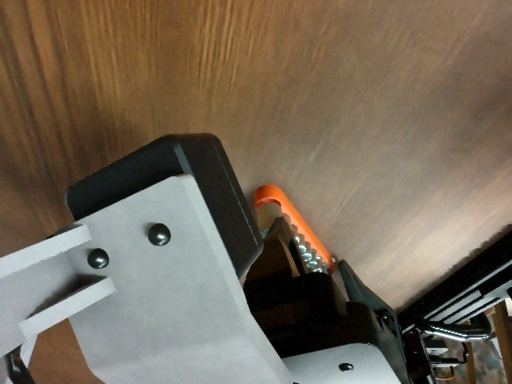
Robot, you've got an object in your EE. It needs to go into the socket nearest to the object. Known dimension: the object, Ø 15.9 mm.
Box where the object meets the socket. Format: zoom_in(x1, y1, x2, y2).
zoom_in(210, 160, 310, 260)
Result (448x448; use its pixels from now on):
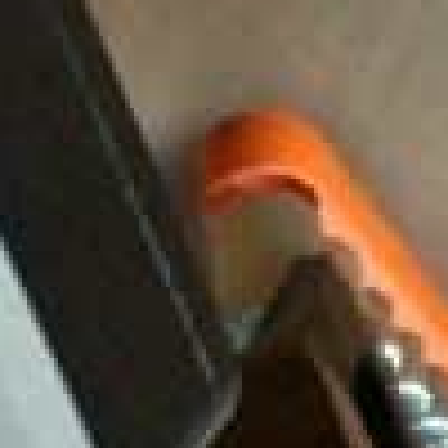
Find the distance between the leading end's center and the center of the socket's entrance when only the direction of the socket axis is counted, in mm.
2.8 mm
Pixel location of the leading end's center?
(264, 223)
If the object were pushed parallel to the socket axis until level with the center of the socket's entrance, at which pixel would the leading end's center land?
(263, 208)
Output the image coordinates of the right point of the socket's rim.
(318, 203)
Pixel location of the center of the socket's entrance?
(263, 208)
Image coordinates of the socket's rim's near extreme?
(260, 172)
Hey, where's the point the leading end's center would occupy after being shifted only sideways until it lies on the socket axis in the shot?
(264, 223)
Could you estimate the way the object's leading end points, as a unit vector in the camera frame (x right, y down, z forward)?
[-0.05, -0.72, 0.70]
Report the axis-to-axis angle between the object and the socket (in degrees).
2°
